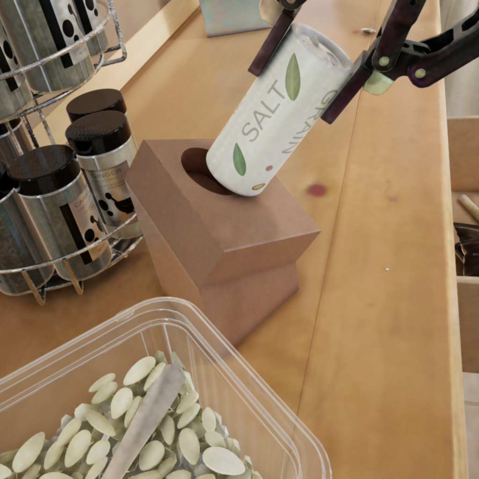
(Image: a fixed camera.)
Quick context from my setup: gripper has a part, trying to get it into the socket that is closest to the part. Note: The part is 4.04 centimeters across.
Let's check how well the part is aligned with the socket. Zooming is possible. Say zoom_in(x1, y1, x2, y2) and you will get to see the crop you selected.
zoom_in(120, 10, 370, 260)
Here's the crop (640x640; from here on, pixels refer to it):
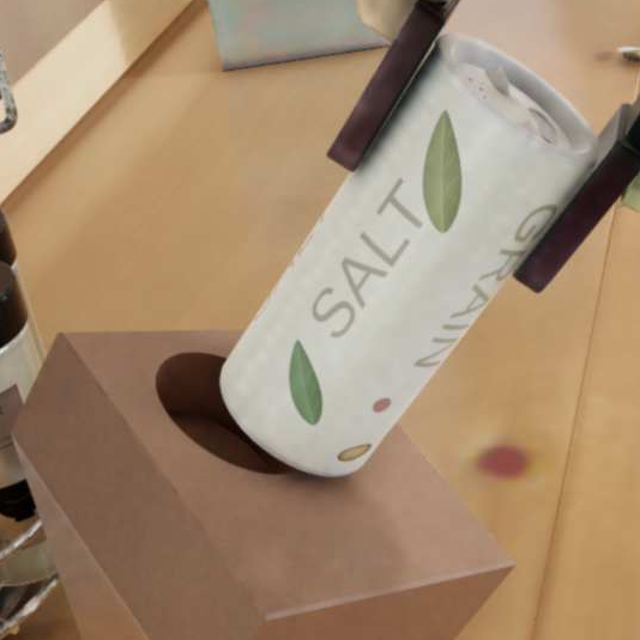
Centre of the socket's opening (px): [236, 411]
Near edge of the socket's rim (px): [210, 452]
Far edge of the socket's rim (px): [261, 374]
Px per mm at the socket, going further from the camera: 2.2
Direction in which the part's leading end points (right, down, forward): [-0.51, 0.63, 0.58]
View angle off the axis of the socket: 58°
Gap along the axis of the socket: 3.2 mm
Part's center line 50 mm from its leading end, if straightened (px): [398, 249]
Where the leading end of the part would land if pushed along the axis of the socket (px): [285, 427]
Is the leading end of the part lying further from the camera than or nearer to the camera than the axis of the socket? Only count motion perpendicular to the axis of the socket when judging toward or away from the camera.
Further
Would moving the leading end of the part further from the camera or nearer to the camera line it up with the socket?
Nearer
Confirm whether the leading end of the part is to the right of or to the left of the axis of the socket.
Right
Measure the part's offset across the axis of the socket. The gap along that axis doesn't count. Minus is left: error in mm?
11.7 mm
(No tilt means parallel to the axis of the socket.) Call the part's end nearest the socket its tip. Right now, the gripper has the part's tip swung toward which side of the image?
Left
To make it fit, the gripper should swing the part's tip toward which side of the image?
Right
